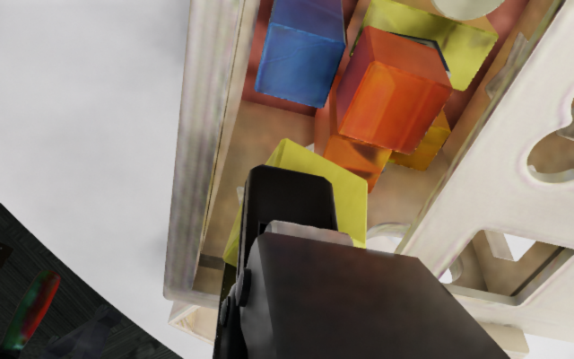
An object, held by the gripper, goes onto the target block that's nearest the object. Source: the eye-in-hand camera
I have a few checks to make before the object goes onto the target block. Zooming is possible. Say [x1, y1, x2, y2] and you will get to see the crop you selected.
[150, 20, 450, 320]
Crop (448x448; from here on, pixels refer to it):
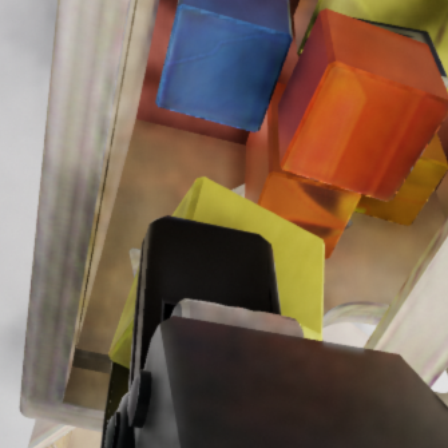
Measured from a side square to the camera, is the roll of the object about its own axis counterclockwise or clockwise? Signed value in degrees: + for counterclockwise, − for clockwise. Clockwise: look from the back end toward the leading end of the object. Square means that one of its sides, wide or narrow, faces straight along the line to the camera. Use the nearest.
-21.0
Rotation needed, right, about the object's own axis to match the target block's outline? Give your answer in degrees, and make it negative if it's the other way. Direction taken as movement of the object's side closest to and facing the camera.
-13.0
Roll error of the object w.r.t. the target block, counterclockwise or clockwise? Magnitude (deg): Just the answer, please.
Clockwise, 13.0°
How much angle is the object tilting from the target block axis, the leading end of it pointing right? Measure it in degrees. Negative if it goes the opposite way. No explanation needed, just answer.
5.5
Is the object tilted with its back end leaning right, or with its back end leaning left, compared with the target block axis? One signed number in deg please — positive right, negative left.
-5.5
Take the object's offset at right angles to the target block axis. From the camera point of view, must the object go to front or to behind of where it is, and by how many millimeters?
To front, 16 mm
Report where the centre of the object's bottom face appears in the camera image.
[228, 253]
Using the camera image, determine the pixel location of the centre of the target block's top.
[221, 73]
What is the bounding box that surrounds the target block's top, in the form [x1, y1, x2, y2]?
[152, 3, 296, 135]
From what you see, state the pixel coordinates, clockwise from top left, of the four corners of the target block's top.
[178, 3], [296, 36], [258, 135], [152, 107]
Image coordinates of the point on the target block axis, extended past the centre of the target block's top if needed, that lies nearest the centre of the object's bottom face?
[210, 192]
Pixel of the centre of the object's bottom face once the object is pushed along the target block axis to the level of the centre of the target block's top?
[234, 128]
